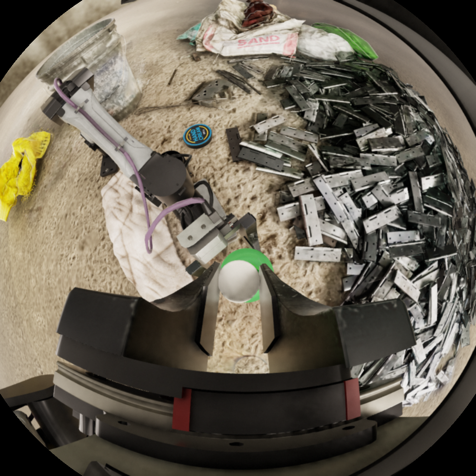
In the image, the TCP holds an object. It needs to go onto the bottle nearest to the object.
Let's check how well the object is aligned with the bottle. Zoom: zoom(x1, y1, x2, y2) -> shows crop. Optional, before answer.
zoom(190, 240, 290, 340)
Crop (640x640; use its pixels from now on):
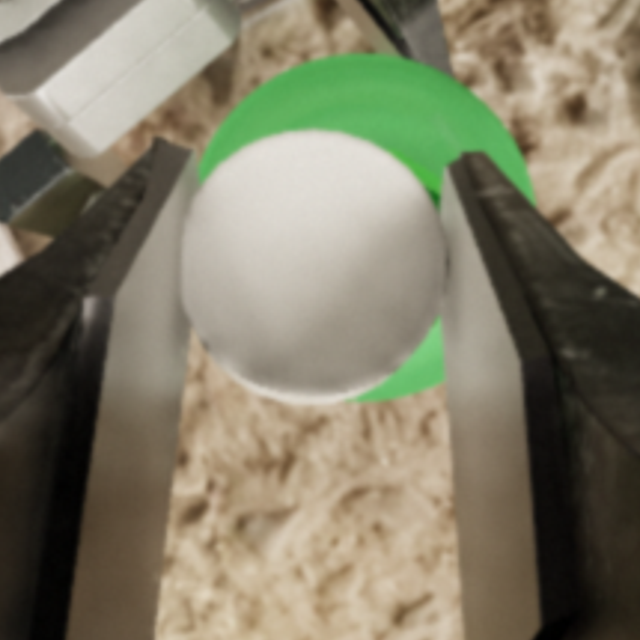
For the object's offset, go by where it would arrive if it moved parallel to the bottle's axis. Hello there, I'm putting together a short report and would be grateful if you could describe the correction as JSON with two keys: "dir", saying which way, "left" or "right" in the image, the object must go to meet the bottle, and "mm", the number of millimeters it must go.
{"dir": "right", "mm": 8.1}
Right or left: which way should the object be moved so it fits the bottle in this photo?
right
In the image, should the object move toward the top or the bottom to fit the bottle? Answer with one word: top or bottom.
top
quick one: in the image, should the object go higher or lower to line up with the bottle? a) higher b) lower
a
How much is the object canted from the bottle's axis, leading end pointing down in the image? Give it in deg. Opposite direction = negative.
13
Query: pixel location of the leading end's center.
(309, 281)
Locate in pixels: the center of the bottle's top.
(376, 246)
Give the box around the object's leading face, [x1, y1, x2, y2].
[185, 162, 432, 404]
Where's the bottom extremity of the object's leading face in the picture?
(310, 405)
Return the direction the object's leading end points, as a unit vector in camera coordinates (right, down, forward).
[-0.02, 0.39, 0.92]
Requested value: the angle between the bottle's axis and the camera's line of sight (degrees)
3°
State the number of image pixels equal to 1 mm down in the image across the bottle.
8.0
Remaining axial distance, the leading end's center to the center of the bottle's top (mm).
Can't tell exactly from nearly end-on: roughly 0 to 8 mm. A look from the side would help.
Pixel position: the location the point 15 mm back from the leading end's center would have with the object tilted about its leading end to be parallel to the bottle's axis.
(305, 290)
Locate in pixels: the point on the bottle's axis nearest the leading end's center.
(377, 248)
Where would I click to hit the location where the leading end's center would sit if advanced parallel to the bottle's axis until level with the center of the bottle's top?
(310, 279)
